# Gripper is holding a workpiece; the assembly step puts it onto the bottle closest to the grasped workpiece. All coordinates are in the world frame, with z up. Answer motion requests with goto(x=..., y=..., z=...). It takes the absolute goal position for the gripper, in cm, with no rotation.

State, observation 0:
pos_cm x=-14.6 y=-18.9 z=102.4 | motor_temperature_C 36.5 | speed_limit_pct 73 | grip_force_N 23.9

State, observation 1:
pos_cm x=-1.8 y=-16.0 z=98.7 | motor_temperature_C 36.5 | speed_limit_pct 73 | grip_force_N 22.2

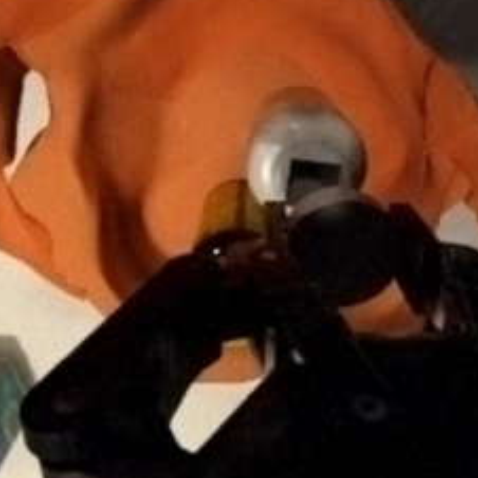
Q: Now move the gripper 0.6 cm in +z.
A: goto(x=-1.8, y=-16.0, z=99.3)
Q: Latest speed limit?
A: 73%
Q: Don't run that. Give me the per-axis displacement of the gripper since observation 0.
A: x=12.8 y=2.9 z=-3.7
